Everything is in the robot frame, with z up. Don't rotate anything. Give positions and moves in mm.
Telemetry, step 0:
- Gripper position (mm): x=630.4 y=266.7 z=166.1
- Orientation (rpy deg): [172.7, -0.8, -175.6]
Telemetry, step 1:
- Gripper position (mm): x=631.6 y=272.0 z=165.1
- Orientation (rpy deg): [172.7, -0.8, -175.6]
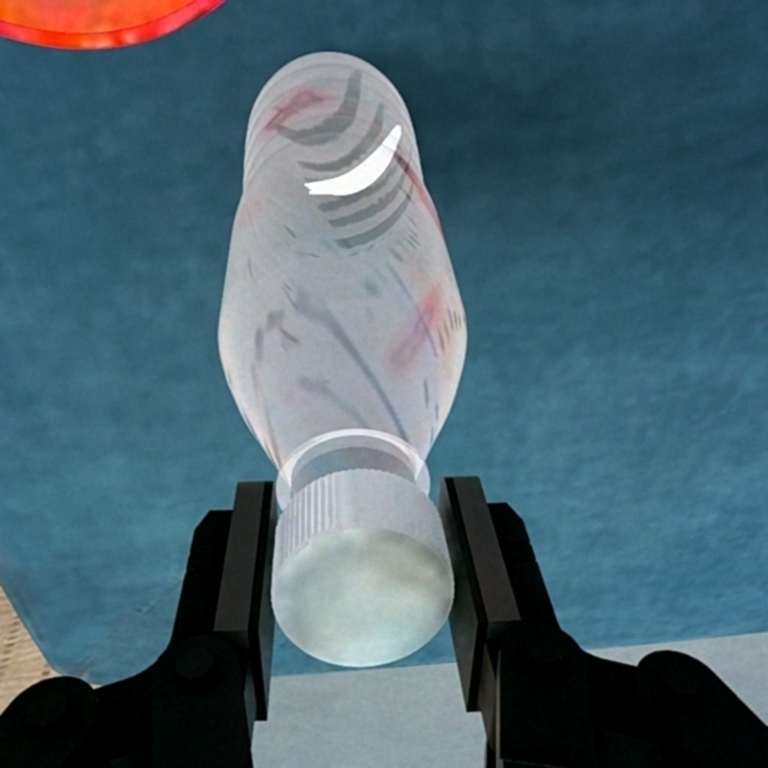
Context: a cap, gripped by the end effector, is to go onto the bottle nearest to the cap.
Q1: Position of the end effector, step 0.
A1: x=630.4 y=266.7 z=166.1
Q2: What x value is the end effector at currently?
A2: 631.6 mm
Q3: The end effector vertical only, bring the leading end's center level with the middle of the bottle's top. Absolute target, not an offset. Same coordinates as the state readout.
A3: x=631.6 y=272.0 z=152.5
